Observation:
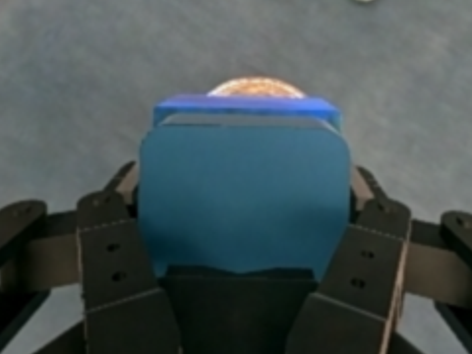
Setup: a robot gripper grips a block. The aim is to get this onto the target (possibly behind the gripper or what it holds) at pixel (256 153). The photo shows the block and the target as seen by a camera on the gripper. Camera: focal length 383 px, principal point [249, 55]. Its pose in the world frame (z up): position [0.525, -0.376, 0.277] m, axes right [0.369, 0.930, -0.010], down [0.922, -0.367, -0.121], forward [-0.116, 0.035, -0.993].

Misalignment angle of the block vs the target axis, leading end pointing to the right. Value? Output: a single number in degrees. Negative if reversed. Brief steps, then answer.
Leading end at [247, 169]
50 mm back along its center line: [243, 220]
If it were straight, that would be at [244, 198]
The difference has a component of 1.2 px to the left
At about 3.38 px/mm, that's 1.2 / 3.38 = 0.4 mm
Its back end leans asin(0.4 / 50) = 0° that way
Final answer: 0
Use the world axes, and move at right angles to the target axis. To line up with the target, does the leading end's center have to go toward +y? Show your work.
Move to the right ≈ 3.9 mm, along [0.37, 0.93, 0.00]
Move toward the bottom of the picture ≈ -1.1 mm, along [0.93, -0.37, 0.00]
y: 3.9 × 0.93 + -1.1 × -0.37 = 4.0 mm
Final answer: Yes
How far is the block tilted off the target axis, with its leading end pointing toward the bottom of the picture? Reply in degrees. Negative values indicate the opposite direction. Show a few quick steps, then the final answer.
Leading end at [247, 169]
50 mm back along its center line: [243, 220]
If it were straight, that would be at [244, 198]
The difference has a component of 21.8 px toward the bottom of the picture
At about 3.52 px/mm, that's 21.8 / 3.52 = 6.2 mm
Its back end leans asin(6.2 / 50) = 7° that way, so its leading end points toward the top of the picture
Final answer: -7
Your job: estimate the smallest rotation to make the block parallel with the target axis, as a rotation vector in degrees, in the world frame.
[-3, -6, 0]
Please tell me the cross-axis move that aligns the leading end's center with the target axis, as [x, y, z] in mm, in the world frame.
[0.5, 4.0, 0.0]
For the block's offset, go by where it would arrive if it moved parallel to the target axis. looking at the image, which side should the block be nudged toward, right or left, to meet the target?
right
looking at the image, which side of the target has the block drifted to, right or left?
left
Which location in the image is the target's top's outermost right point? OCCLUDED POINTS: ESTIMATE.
[333, 153]
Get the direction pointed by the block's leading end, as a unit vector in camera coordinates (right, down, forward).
[0.02, 0.00, 1.00]
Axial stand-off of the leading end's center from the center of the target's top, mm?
Can't tell exactly from nearly end-on: about 33 to 55 mm. A side view would settle it.
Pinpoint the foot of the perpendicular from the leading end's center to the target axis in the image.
[256, 166]
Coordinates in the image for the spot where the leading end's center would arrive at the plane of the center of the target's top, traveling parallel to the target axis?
[248, 155]
